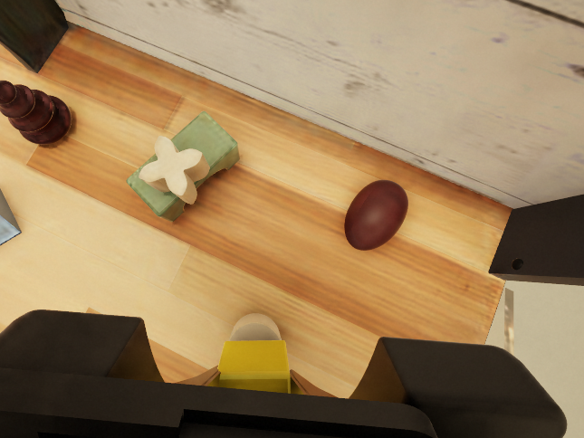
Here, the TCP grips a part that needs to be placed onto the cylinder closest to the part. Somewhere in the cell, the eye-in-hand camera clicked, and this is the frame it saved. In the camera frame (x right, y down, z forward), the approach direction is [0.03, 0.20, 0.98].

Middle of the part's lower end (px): (255, 369)
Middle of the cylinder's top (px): (254, 352)
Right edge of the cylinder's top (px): (283, 354)
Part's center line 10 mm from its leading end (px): (255, 381)
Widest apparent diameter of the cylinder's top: 62 px
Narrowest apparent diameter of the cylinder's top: 57 px
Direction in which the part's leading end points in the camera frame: [0.04, -0.02, 1.00]
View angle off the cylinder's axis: 14°

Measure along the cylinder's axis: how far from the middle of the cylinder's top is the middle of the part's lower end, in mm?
Unclear from nearly end-on: probably 0 to 14 mm. A side view would settle it.
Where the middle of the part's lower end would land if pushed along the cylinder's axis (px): (255, 365)

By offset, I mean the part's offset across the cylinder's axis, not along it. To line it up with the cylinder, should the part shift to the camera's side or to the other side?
the camera's side

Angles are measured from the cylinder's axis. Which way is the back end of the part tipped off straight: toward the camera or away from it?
The back end is tipped away from the camera.

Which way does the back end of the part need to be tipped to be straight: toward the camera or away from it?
The back end needs to be tipped toward the camera.

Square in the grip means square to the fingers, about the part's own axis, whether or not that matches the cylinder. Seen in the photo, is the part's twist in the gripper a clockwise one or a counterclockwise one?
It's a counterclockwise twist.

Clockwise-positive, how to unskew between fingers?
+5°
